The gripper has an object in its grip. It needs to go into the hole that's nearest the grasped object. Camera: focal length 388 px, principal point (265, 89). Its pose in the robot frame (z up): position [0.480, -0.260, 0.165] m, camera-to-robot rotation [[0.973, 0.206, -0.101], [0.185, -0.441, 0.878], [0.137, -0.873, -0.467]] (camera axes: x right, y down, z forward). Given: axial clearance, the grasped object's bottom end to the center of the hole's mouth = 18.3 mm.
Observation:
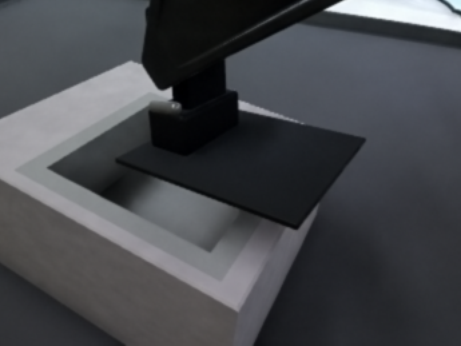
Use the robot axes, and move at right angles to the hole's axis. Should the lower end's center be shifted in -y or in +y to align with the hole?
+y

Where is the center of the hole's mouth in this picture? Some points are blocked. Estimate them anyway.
(175, 160)

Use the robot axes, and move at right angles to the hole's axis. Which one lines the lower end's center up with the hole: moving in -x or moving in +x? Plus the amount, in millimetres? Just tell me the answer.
-x, 30.3 mm

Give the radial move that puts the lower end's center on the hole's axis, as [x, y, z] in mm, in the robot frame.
[-30.3, 7.8, 0.0]

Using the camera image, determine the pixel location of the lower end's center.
(246, 152)

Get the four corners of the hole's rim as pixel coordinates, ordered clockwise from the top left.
(45, 168), (153, 101), (284, 153), (210, 253)

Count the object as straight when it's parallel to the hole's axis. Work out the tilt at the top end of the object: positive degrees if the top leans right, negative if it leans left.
-7°

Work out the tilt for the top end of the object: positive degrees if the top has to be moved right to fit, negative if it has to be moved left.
+7°

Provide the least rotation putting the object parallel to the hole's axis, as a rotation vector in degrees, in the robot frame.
[8, 10, 0]

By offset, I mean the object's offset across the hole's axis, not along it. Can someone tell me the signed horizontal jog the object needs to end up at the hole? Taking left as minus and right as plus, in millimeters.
-27.3 mm

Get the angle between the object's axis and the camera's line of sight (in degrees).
62°

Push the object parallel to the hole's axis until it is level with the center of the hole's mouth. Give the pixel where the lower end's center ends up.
(241, 189)

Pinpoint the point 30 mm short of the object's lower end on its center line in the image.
(245, 74)

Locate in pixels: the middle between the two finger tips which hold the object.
(168, 63)

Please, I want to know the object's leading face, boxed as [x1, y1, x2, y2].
[114, 108, 365, 231]

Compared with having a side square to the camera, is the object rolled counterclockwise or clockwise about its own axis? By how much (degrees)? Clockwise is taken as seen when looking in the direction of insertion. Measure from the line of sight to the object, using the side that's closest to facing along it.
Clockwise, 34°

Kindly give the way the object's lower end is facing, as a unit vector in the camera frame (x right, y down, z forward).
[0.00, 0.95, 0.32]

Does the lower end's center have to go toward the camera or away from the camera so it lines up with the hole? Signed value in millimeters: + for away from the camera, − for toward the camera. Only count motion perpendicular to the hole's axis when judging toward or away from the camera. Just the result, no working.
15.4

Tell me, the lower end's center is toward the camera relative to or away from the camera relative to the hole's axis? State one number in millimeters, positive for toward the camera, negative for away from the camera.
15.4

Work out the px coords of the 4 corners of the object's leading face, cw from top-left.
(114, 163), (218, 108), (365, 142), (297, 231)

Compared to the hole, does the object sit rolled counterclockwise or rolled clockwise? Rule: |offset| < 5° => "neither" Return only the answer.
Clockwise

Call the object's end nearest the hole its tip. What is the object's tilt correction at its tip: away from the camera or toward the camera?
The tip needs 10° away from the camera.

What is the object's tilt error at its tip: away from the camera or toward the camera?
The tip is off by 10° toward the camera.
